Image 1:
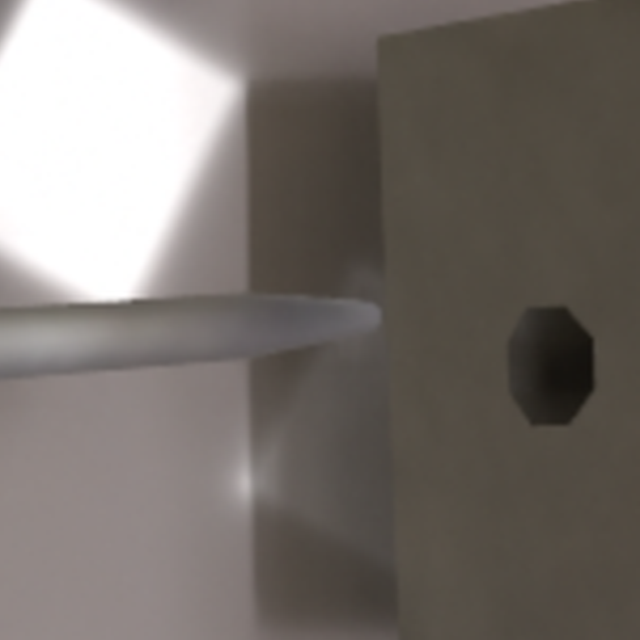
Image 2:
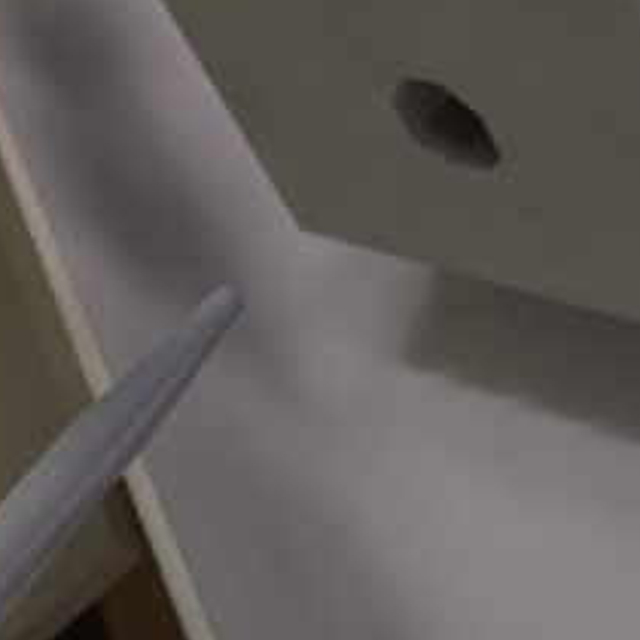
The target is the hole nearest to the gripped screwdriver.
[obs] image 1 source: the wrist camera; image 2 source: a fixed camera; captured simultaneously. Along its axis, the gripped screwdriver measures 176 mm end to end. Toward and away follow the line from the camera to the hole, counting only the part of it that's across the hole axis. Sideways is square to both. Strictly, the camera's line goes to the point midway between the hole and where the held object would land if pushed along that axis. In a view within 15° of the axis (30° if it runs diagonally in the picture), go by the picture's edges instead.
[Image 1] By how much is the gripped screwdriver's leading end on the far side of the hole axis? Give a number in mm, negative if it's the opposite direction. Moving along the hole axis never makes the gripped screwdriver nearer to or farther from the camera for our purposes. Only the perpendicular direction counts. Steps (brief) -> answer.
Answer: Image 1: leading end at (373, 316), hole at (547, 366)
Image 2: leading end at (234, 295), hole at (445, 128)
Let g be the gap along the axis, d the offset away from image 1's camera, and s the offset downward in image 1
s ≈ -4.9 mm
In image 1 it looks 15.8 mm out along the axis: 0.67 g + 0.74 d + 0.01 s = 15.8
In image 2 it looks -4.3 mm across the axis (right is positive): 0.75 d + 0.66 s = -4.3
Solving: g = 25.2 mm, d = -1.4 mm
Final answer: -1.4
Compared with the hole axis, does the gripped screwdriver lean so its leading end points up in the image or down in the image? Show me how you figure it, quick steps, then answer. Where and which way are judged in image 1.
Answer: Leading end at (373, 316)
30 mm back along its center line: (125, 335)
If it were straight, that would be at (121, 315)
The difference has a component of 19.2 px down in the image
At about 11.55 px/mm, that's 19.2 / 11.55 = 1.7 mm
Its rear end leans asin(1.7 / 30) = 3° that way, so its leading end points up in the image
Final answer: Up
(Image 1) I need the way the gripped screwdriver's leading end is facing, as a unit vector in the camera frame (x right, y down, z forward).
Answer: [0.77, -0.05, 0.63]
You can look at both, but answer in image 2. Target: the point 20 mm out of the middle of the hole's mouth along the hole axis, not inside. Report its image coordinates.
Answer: (313, 278)
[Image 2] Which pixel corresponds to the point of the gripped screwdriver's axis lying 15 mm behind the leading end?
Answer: (126, 420)
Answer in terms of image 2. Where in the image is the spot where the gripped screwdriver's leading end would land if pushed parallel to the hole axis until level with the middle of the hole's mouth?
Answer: (402, 109)
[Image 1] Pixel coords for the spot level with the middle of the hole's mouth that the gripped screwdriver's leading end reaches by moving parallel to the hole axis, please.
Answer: (557, 316)
